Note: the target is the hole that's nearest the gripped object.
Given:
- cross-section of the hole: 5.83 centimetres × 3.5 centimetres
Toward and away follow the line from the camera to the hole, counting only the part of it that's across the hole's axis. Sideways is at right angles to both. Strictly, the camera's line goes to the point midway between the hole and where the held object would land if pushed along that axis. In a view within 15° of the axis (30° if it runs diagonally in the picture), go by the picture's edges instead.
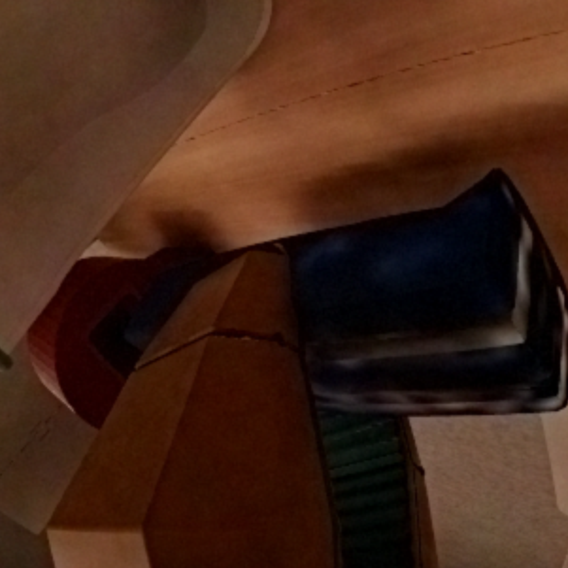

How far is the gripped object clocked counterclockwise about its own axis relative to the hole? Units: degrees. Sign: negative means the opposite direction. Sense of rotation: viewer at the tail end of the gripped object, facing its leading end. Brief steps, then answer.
Across its leading end, its midline runs from (171, 378) to (206, 311)
Matched to the hole, that would run from (167, 374) to (210, 315)
So it's rolled about 9° counterclockwise
Final answer: 9
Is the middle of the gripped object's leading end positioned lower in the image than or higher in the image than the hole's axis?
higher
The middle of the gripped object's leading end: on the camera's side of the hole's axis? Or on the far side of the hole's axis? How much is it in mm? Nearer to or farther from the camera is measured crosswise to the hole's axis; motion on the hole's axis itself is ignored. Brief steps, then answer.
Leading end at (189, 344), hole at (141, 350)
Gap along the axis ≈ 68.4 mm
Pushed straight in, it lands at (118, 320)
Its miss has a component of 32.4 px towards the camera
Scale that way ≈ 1.64 px/mm
Offset = 32.4 / 1.64 = 19.8 mm
Final answer: camera's side, 19.8 mm
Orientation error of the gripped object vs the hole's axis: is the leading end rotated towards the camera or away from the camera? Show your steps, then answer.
Leading end at (189, 344)
50 mm back along its center line: (270, 336)
If it were straight, that would be at (274, 370)
The difference has a component of 11.7 px towards the camera
At about 2.17 px/mm, that's 11.7 / 2.17 = 5.4 mm
Its tail end leans asin(5.4 / 50) = 6° that way, so its leading end points away from the camera
Final answer: away
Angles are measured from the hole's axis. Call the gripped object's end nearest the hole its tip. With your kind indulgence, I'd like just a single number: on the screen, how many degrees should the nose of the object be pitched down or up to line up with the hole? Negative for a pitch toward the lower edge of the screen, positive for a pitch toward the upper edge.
+12°
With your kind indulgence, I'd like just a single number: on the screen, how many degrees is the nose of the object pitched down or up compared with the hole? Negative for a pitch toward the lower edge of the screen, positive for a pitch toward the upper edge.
-12°
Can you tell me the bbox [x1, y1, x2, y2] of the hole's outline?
[85, 290, 191, 406]
